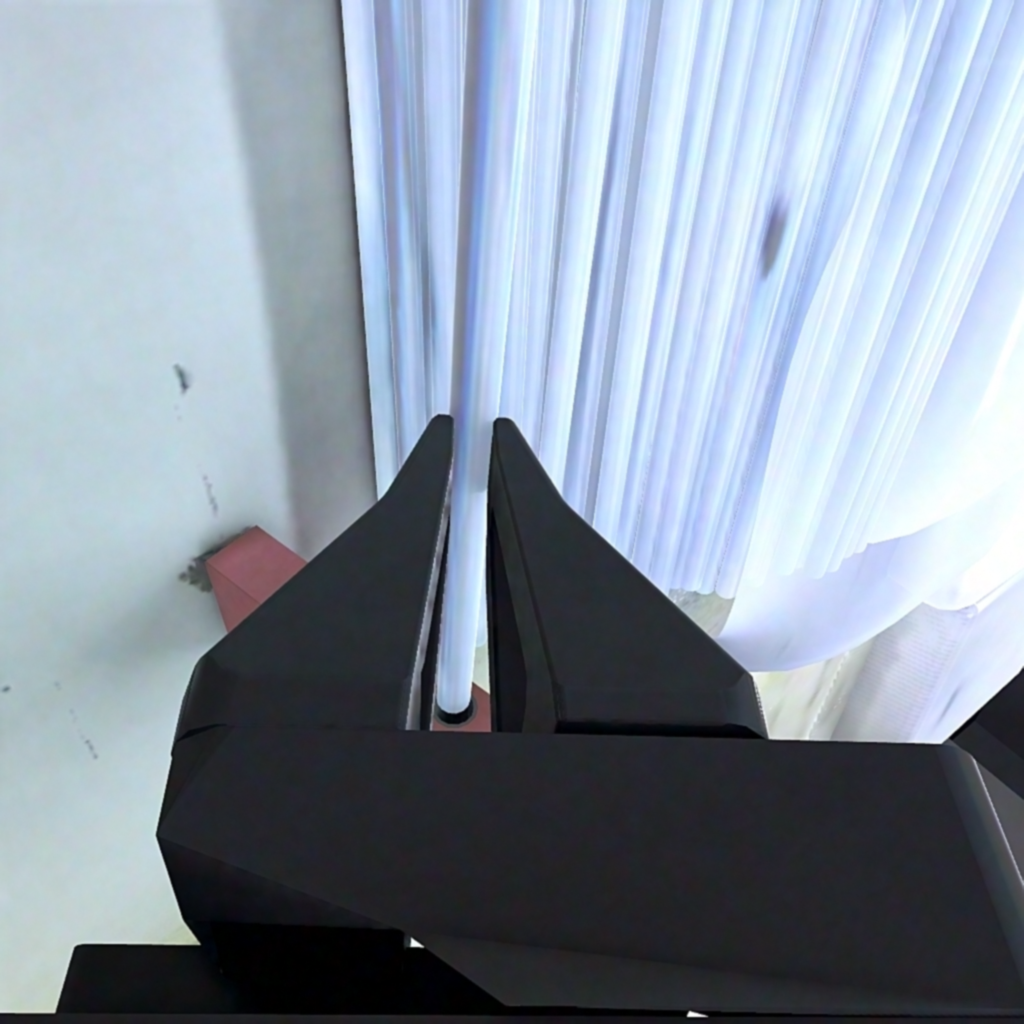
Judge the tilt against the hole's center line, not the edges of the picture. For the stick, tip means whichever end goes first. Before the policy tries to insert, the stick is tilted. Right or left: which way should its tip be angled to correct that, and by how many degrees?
Right, 4 degrees
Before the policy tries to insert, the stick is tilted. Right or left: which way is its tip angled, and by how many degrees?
Left, 4 degrees
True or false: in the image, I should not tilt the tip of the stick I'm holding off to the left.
True
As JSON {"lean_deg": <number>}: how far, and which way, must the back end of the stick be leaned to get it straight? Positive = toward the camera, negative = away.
{"lean_deg": -5}
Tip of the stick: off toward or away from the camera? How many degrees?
Away, 5°
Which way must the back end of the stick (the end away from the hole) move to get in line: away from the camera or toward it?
Away from the camera
